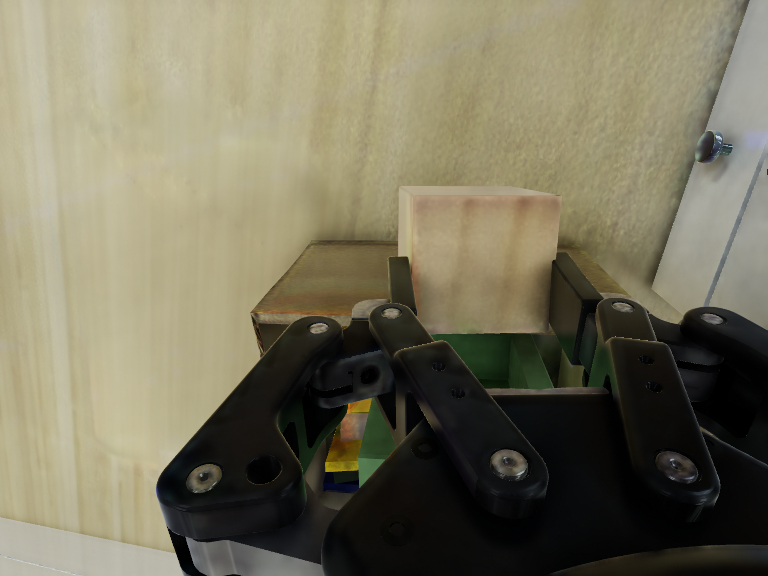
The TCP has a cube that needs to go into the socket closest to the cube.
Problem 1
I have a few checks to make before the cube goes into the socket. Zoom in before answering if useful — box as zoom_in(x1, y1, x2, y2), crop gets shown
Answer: zoom_in(360, 140, 730, 510)
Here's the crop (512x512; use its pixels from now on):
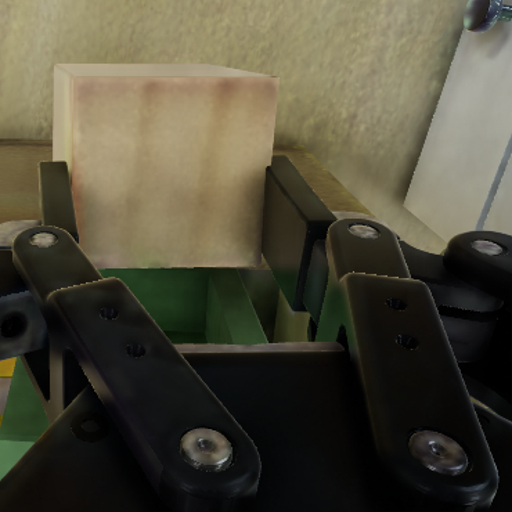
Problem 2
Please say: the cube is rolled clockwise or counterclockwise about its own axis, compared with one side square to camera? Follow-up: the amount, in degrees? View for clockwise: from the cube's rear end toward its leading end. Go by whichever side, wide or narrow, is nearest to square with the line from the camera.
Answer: Counterclockwise, 13 degrees
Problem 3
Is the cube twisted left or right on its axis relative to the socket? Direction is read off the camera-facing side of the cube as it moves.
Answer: Right
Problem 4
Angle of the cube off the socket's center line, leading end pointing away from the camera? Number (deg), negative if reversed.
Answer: -5
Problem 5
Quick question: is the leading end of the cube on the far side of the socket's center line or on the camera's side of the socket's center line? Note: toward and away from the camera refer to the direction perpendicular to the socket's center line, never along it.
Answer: Camera's side
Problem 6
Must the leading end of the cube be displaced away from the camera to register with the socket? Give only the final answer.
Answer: Yes
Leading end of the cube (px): (144, 236)
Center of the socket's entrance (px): (141, 305)
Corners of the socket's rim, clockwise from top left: (67, 266), (209, 271), (237, 355), (56, 347)
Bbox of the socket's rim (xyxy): [56, 266, 237, 355]
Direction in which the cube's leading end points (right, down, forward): [0.00, 0.97, 0.26]
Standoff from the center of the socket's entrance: 27.7 mm
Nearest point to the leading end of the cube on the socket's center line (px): (144, 221)
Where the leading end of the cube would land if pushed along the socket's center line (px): (140, 323)
